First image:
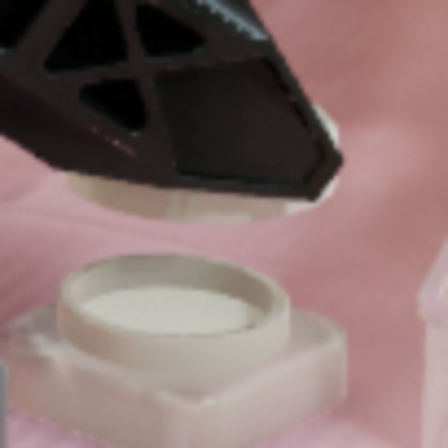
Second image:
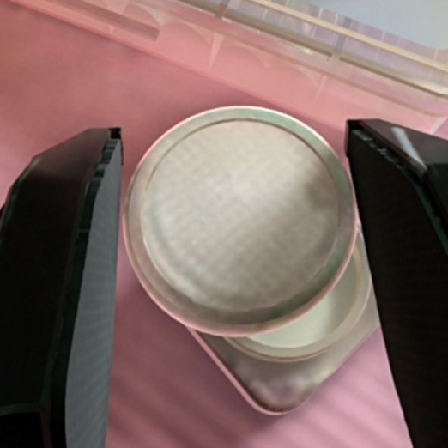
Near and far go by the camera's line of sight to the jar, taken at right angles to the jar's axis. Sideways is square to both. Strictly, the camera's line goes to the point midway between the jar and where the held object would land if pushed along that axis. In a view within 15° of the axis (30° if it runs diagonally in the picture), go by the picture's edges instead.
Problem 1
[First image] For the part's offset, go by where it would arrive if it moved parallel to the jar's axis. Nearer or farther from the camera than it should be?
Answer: farther
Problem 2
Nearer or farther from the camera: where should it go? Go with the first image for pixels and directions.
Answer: nearer
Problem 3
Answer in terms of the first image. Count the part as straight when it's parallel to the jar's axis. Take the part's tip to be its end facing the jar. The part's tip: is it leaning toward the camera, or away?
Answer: toward
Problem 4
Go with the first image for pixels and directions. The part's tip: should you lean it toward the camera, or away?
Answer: away
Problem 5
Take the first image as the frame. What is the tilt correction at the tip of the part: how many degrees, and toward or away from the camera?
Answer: 2° away from the camera
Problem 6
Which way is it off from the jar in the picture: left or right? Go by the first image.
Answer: Right
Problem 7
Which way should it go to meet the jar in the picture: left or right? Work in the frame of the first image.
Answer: Left
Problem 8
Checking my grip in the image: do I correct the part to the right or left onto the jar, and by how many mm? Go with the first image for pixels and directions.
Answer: Left, 2.2 mm
